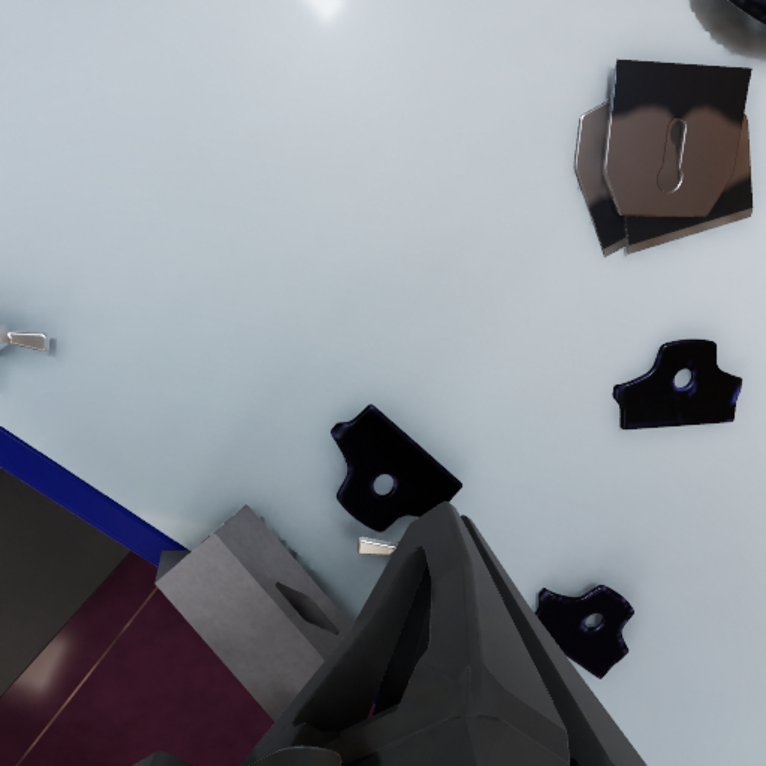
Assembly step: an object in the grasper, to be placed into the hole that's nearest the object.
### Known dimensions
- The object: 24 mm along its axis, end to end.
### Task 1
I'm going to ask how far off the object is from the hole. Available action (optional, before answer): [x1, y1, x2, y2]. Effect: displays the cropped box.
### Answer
[260, 500, 500, 740]
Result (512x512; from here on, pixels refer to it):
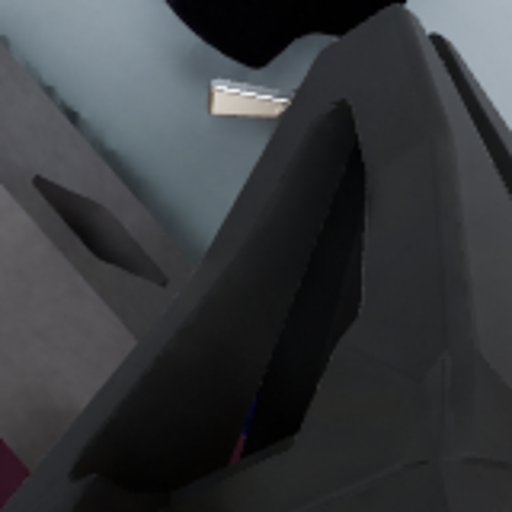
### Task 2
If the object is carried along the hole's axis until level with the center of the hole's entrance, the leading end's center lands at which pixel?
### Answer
(116, 257)
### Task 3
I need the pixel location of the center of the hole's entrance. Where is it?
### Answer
(101, 232)
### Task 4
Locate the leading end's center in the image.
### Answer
(261, 153)
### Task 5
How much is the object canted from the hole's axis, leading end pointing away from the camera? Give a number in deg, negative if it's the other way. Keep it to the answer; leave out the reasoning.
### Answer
5
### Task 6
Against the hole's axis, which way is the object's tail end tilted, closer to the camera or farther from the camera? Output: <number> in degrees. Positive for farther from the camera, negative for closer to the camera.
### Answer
-5
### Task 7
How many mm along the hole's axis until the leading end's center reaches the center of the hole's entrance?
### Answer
27.6 mm
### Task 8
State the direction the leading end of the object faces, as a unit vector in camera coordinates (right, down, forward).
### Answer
[-0.68, 0.59, 0.42]
